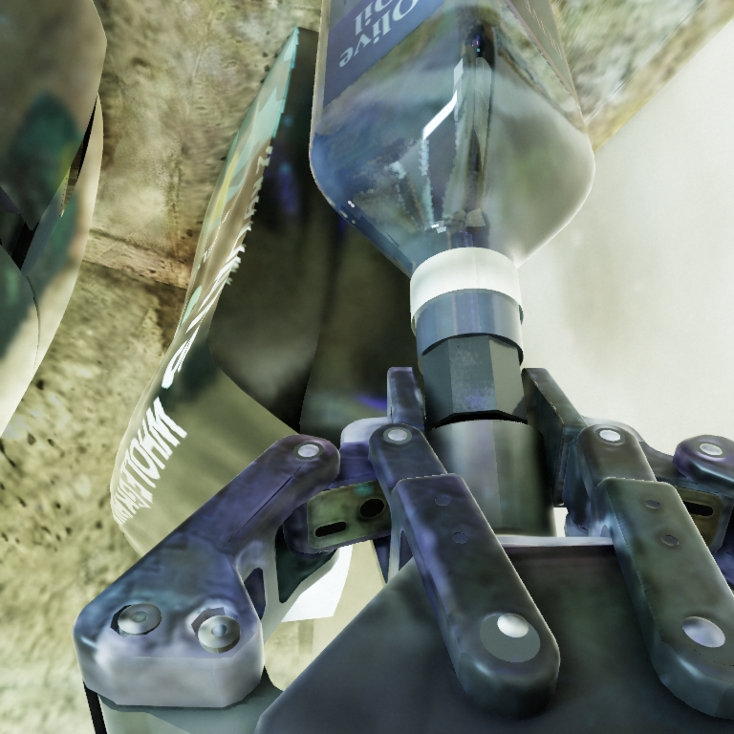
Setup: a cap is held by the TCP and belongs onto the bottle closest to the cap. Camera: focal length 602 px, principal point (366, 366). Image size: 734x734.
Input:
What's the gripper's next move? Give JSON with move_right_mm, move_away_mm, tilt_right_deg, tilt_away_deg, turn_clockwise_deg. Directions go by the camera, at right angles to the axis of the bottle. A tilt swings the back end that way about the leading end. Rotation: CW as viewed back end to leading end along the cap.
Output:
{"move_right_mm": -0.2, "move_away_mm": -0.3, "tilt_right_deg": 1, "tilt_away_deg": -3, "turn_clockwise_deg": 0}
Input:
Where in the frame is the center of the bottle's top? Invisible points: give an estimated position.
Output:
(477, 432)
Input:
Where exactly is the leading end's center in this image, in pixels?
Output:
(479, 443)
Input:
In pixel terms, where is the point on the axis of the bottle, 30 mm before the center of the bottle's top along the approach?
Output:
(488, 551)
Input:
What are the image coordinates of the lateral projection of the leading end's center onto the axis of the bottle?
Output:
(478, 443)
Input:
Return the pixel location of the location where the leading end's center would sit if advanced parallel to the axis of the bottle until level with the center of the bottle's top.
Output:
(478, 433)
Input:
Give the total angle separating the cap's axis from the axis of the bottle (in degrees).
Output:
3
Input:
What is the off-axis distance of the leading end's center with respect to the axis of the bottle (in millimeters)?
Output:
0
